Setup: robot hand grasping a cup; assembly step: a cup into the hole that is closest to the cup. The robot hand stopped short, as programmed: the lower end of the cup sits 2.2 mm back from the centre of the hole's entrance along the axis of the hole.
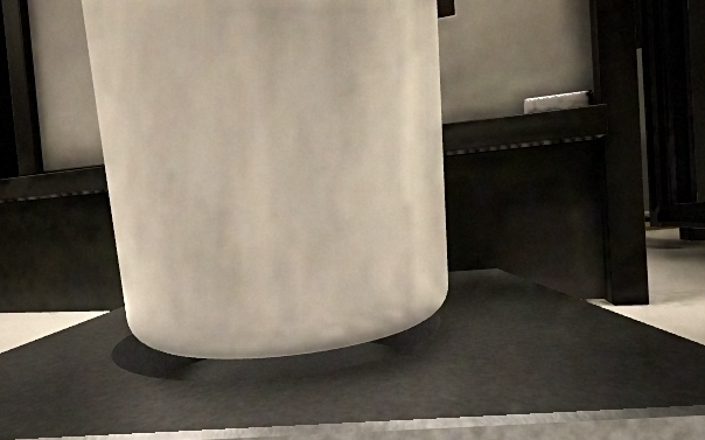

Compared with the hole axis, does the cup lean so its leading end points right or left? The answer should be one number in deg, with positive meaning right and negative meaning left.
+1
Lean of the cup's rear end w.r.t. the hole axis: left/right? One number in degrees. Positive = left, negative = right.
+1
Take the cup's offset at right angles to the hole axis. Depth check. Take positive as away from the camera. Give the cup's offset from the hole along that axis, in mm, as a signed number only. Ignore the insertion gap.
-4.4
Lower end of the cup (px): x=295, y=316
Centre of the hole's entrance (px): x=283, y=323
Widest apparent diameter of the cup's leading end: 301 px
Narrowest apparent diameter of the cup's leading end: 67 px
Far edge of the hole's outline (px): x=283, y=297
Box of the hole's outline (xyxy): [111, 294, 440, 381]
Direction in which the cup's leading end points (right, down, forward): [0.09, 1.00, 0.03]
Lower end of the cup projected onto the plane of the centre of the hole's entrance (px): x=296, y=327
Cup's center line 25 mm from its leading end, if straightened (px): x=286, y=197
